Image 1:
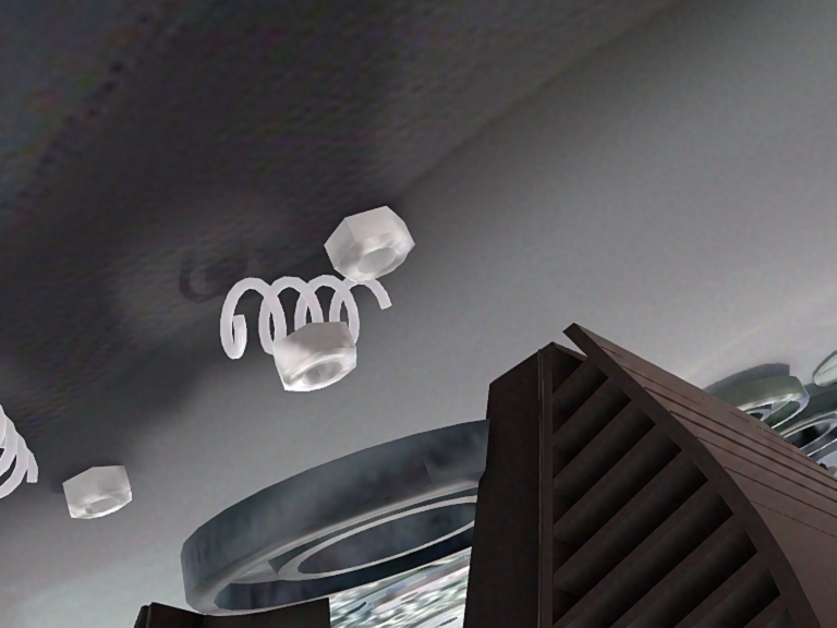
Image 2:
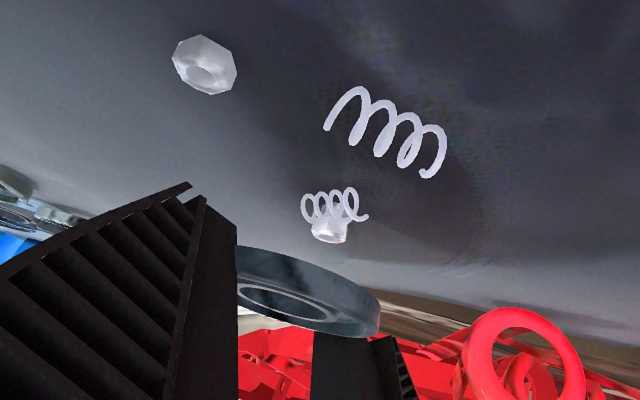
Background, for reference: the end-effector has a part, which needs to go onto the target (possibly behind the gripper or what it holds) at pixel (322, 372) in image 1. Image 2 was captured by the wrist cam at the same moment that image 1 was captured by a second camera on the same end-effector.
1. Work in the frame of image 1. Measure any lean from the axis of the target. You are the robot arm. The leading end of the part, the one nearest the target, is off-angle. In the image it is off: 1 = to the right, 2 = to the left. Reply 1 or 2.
1
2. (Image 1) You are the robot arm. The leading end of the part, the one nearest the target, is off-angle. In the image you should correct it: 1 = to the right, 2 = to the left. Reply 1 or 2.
2
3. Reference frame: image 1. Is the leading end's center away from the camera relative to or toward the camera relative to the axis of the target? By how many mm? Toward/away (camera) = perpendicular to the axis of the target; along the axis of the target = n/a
7.2 mm away
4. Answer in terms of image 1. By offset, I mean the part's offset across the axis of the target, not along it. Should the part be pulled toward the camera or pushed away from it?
pulled
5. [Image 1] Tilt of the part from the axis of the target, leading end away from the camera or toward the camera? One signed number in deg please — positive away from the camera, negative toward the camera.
-4
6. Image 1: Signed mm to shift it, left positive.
0.8 mm
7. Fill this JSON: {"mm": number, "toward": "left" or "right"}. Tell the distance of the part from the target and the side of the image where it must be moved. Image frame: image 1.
{"mm": 0.8, "toward": "left"}
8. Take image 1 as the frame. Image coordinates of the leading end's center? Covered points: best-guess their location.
[380, 498]
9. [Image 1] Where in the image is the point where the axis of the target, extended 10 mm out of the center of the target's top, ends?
[352, 447]
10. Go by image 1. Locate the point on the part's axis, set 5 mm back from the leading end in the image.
[393, 539]
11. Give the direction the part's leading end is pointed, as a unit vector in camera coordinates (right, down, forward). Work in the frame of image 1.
[-0.31, -0.88, 0.37]
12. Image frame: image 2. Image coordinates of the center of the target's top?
[328, 238]
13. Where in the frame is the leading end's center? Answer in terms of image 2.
[289, 285]
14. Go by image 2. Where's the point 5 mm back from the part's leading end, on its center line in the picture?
[283, 304]
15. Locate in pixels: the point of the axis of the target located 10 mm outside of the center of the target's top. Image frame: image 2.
[320, 274]
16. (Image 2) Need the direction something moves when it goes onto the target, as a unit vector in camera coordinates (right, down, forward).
[0.22, -0.90, 0.38]
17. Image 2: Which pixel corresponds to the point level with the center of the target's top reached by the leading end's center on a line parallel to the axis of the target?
[302, 231]
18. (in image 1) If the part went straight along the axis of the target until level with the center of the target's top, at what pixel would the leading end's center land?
[337, 391]
